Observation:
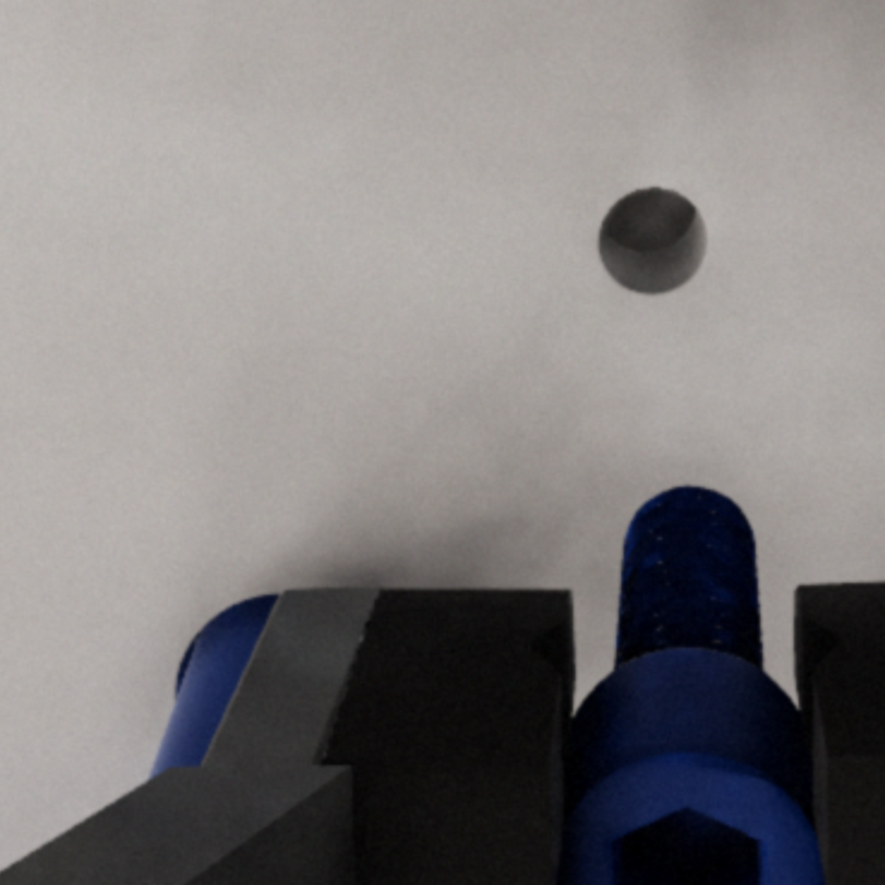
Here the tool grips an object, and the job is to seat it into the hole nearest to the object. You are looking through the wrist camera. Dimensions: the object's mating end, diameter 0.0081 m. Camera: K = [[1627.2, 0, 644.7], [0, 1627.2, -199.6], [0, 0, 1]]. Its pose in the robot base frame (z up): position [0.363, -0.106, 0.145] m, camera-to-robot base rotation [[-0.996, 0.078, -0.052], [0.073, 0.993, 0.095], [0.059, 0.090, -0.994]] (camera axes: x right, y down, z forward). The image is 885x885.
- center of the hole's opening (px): x=653, y=241
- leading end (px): x=689, y=543
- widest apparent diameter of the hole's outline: 107 px
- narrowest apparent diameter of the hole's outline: 103 px
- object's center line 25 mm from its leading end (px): x=688, y=833
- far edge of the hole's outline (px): x=662, y=292
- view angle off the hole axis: 21°
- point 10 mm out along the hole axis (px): x=661, y=288
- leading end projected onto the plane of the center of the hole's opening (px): x=653, y=315
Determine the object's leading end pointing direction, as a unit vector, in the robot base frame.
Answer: [-0.09, 0.01, -1.00]
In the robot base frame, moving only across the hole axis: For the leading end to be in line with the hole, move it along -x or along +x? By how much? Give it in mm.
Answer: -x, 0.5 mm
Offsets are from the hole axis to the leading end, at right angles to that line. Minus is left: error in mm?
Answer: -1.0 mm
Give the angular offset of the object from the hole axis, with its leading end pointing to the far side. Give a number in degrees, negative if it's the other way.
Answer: 1
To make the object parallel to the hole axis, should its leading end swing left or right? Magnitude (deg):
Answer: left, 5°
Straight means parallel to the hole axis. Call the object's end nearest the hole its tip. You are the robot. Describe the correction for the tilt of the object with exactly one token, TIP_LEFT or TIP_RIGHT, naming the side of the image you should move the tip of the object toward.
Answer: TIP_LEFT
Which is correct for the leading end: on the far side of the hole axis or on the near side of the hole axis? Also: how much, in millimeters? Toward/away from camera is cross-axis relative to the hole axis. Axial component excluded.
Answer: far side, 6.3 mm
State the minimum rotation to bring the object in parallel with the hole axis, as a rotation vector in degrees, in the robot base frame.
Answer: [-1, -5, 0]
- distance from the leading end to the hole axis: 6.4 mm
